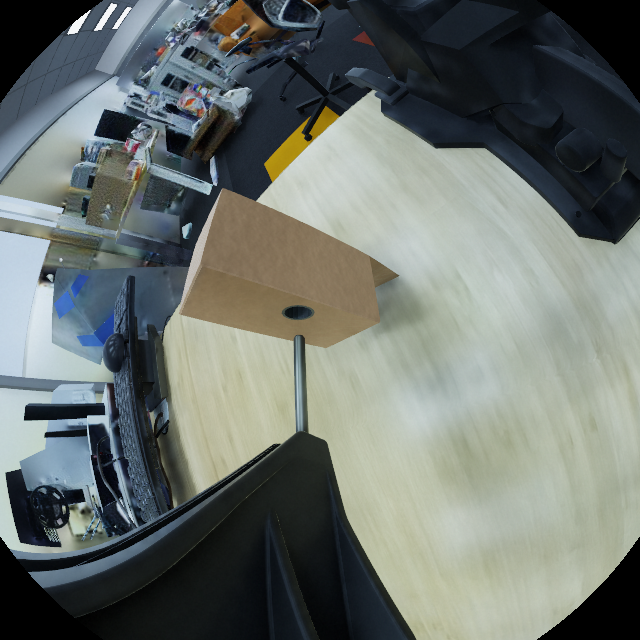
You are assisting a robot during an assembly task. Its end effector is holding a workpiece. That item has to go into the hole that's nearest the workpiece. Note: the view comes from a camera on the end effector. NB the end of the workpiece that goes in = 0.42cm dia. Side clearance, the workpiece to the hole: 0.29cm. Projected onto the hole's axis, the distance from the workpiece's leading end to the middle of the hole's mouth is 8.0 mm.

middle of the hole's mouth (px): (298,313)
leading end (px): (299,336)
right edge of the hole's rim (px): (311,312)
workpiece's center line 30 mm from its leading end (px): (301,418)
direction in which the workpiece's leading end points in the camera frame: [-0.05, -0.90, 0.44]
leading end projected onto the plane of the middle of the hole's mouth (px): (298,316)
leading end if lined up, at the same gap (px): (298,332)
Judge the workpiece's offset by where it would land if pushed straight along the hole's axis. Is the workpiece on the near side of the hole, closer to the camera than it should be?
No
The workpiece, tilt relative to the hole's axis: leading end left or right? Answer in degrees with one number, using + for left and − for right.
0.6
